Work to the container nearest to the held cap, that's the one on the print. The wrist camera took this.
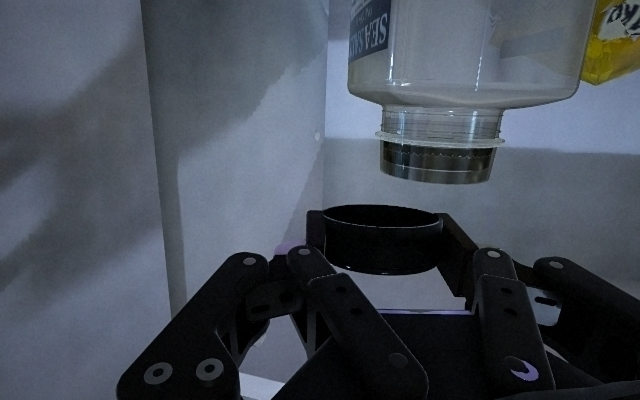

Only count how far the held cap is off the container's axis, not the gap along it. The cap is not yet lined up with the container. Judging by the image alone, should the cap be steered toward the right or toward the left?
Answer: Toward the right

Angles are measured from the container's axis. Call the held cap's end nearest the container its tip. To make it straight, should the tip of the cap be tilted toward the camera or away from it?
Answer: The tip should be tilted 7° toward the camera.

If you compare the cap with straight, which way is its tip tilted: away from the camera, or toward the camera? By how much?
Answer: Away from the camera, 7 degrees

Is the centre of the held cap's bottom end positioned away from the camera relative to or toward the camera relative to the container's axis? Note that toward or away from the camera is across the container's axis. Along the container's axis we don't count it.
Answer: toward
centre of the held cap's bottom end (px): (379, 214)
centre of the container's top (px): (432, 172)
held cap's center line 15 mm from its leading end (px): (378, 245)
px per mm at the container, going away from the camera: 0.4
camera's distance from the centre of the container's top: 17.3 cm
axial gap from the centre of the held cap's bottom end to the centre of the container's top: 18.0 mm
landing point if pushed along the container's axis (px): (382, 175)
